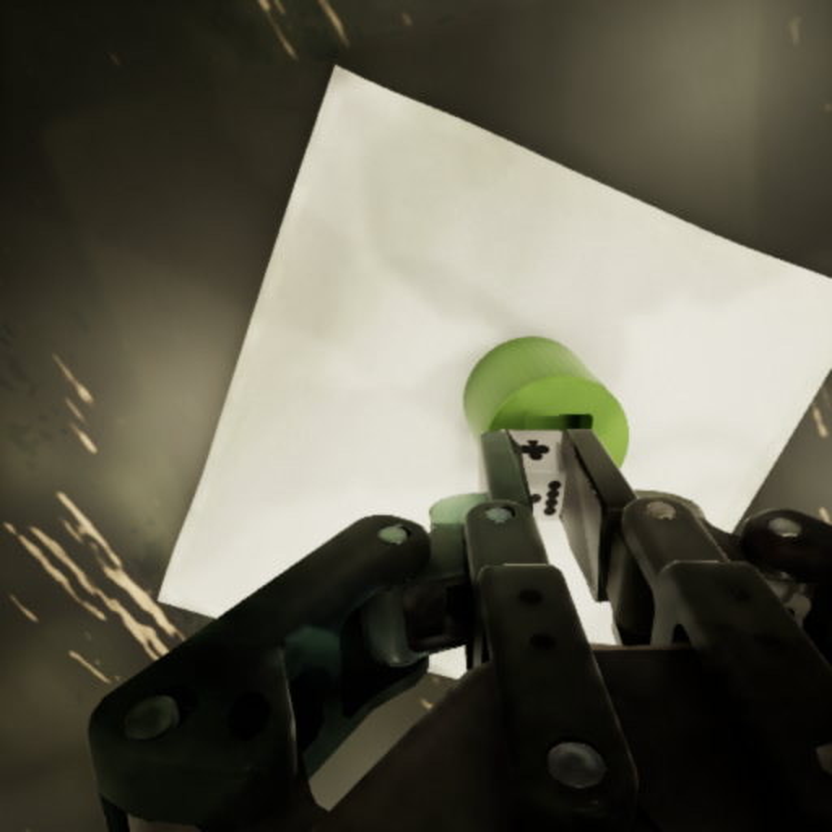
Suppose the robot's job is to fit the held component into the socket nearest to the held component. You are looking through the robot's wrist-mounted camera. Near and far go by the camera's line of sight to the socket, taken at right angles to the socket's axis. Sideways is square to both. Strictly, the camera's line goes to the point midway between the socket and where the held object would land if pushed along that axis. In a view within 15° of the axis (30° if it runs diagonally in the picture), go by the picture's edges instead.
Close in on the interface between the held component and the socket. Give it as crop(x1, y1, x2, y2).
crop(390, 360, 640, 610)
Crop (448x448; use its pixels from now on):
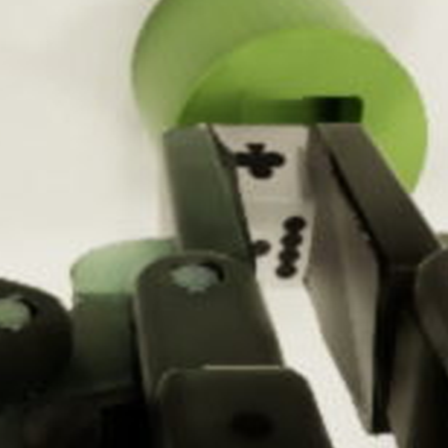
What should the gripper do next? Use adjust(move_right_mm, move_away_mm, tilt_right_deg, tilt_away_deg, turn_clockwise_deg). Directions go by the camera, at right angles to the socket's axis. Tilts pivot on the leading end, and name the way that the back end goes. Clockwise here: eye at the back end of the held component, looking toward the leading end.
adjust(7.4, 4.4, 11, -11, -1)
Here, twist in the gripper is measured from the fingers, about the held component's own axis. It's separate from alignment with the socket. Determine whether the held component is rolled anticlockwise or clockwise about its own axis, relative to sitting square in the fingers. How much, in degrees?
1 degree clockwise
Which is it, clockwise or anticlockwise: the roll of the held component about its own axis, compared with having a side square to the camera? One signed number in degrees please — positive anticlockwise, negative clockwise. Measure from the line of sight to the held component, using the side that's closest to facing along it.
-15
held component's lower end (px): [243, 166]
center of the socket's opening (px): [298, 155]
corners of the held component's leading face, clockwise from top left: [191, 121], [308, 121], [291, 209], [181, 209]
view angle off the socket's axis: 30 degrees
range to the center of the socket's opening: 18.7 cm
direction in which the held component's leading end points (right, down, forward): [-0.02, -0.62, 0.79]
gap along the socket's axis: 3 mm
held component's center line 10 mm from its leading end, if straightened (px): [260, 200]
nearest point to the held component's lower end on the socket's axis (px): [304, 165]
